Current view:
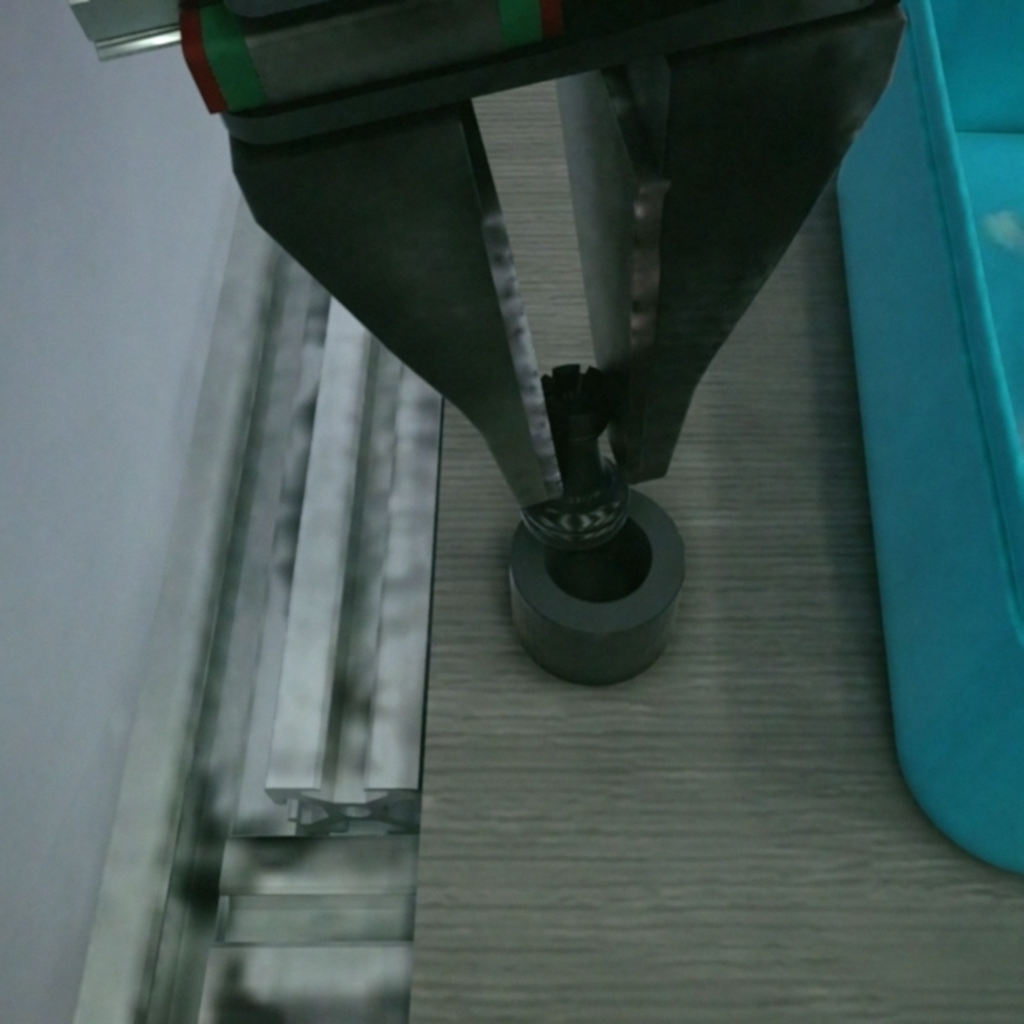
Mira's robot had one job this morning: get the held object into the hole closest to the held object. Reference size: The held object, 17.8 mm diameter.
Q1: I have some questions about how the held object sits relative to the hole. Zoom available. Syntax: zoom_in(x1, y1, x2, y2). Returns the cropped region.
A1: zoom_in(390, 350, 770, 730)
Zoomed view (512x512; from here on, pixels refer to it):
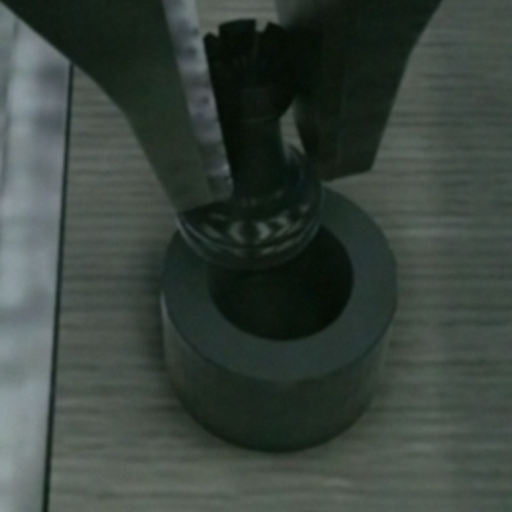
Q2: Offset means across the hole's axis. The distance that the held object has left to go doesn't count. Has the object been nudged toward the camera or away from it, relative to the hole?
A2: Toward it
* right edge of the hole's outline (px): [353, 279]
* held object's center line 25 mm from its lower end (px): [248, 67]
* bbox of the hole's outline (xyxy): [206, 213, 353, 340]
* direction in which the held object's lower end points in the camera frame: [0.04, 0.64, 0.76]
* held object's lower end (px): [248, 215]
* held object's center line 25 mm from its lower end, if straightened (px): [253, 91]
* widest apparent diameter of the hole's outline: 147 px
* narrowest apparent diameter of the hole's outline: 126 px
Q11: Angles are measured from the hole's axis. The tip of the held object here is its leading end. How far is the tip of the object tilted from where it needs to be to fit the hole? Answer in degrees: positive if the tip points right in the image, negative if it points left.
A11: +2°
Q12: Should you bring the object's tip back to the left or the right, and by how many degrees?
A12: The left, 2°
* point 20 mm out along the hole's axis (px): [286, 191]
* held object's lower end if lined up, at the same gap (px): [285, 207]
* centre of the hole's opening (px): [279, 275]
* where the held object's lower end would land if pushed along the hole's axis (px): [245, 283]
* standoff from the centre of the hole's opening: 16.6 mm
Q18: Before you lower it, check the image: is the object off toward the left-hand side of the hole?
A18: Yes
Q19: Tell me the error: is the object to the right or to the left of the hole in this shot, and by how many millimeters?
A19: To the left, 4.4 millimeters
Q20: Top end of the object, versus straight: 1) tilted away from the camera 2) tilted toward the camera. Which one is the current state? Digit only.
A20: 1
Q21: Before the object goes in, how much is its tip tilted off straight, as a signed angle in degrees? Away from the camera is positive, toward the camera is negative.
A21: -8°
